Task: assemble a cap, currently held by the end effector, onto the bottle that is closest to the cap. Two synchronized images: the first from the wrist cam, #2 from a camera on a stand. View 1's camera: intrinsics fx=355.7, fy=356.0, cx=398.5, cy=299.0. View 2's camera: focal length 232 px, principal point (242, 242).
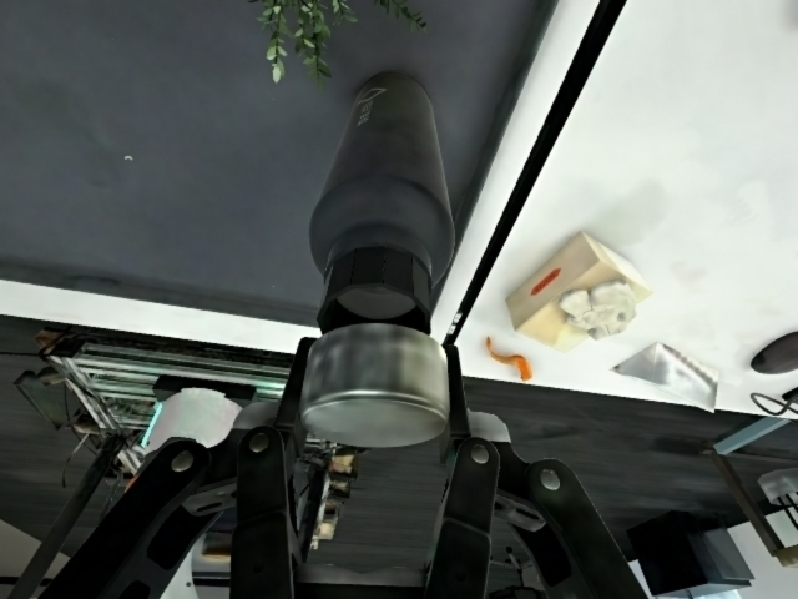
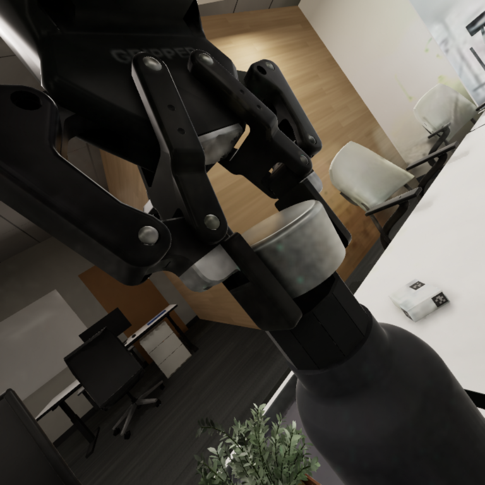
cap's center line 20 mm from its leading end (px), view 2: (270, 234)
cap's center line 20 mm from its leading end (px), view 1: (375, 414)
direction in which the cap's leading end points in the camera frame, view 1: [0.00, -0.79, 0.62]
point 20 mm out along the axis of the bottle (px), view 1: (371, 369)
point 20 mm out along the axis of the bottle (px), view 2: (272, 263)
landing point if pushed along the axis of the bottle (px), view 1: (379, 335)

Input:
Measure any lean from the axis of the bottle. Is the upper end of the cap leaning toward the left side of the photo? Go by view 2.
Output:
No

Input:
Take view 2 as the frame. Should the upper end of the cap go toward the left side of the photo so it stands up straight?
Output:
Yes
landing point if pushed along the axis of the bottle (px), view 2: (307, 292)

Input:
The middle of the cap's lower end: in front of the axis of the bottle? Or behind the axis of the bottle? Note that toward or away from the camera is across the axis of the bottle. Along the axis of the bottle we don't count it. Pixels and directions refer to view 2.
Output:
in front

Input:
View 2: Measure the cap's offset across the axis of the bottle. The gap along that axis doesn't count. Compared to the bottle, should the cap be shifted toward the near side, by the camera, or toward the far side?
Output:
Toward the far side, 3 mm.

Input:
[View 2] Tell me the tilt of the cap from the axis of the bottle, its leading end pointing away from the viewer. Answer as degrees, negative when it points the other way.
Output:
6
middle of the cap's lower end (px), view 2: (291, 271)
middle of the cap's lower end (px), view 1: (378, 361)
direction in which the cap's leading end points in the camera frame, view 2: [0.51, 0.85, 0.16]
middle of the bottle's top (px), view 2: (297, 296)
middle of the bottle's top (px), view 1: (374, 326)

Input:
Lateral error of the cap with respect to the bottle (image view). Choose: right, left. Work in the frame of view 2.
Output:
Right

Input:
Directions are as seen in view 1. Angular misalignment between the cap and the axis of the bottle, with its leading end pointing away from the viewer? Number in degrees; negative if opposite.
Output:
-9

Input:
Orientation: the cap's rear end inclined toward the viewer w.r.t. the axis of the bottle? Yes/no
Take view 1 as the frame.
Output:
no
